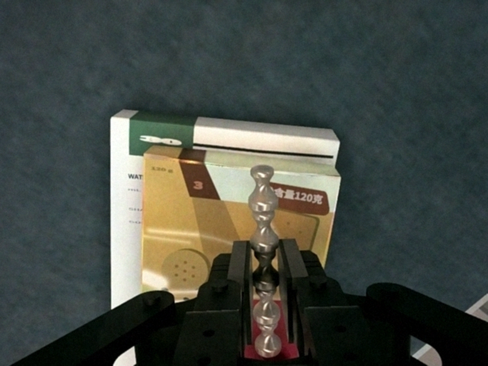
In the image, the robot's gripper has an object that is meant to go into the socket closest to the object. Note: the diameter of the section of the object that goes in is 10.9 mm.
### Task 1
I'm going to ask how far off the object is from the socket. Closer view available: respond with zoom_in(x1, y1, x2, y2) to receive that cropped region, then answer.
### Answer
zoom_in(200, 236, 330, 366)
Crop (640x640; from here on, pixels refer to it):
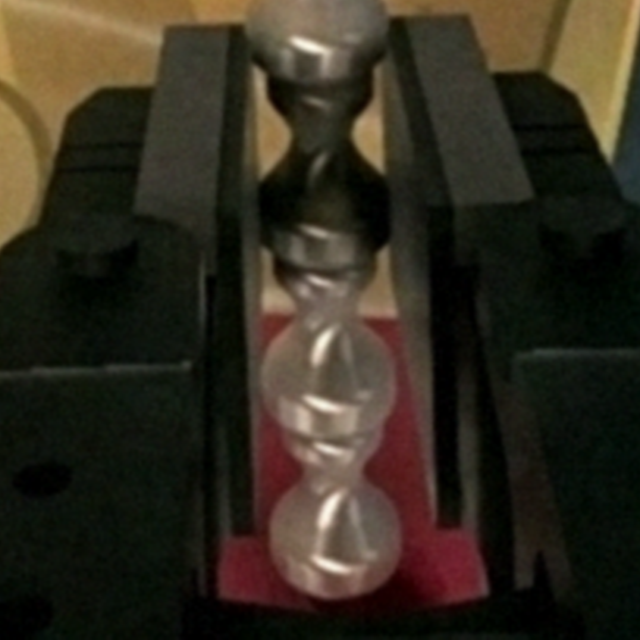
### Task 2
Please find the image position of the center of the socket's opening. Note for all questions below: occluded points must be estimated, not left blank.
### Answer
(374, 584)
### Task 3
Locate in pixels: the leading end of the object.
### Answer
(336, 557)
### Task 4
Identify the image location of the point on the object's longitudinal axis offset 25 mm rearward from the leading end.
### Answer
(327, 308)
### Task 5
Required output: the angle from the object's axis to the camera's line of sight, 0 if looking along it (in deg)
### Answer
48°
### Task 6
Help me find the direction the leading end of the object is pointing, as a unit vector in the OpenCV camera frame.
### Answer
[0.05, 0.94, 0.33]
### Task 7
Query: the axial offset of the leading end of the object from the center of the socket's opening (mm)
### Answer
2 mm
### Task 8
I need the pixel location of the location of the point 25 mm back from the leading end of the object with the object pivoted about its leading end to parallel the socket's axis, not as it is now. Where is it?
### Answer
(372, 311)
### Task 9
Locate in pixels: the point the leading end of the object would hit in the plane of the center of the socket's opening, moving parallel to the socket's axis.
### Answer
(332, 578)
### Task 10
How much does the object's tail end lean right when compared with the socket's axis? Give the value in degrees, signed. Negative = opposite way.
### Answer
-8
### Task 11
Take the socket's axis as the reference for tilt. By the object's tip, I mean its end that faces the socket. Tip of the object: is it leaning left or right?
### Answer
Right.
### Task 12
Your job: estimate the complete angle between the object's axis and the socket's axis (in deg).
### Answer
8°
